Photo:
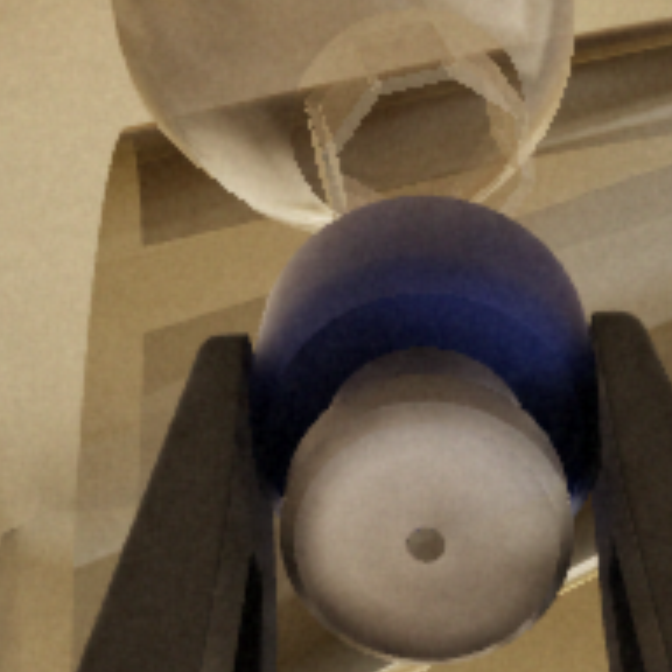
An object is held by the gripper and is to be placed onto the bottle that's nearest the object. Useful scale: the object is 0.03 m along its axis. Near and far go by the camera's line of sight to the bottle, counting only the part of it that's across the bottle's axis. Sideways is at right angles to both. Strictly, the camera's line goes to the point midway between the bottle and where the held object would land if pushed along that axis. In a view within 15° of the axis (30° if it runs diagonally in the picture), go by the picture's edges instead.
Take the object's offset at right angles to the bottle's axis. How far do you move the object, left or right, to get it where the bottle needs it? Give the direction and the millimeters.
7.0 mm right
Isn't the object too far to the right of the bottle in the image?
No
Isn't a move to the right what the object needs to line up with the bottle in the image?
Yes
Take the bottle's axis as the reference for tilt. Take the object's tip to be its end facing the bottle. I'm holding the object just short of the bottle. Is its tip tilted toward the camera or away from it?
Away from the camera.
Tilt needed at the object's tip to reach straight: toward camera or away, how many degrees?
Toward, 12°
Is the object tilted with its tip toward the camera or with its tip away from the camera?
It's tilted 12° with its tip away from the camera.
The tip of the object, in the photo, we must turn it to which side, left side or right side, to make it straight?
left
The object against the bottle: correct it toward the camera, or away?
toward the camera
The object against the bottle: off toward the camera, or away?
away
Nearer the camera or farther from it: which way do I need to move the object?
Nearer the camera.
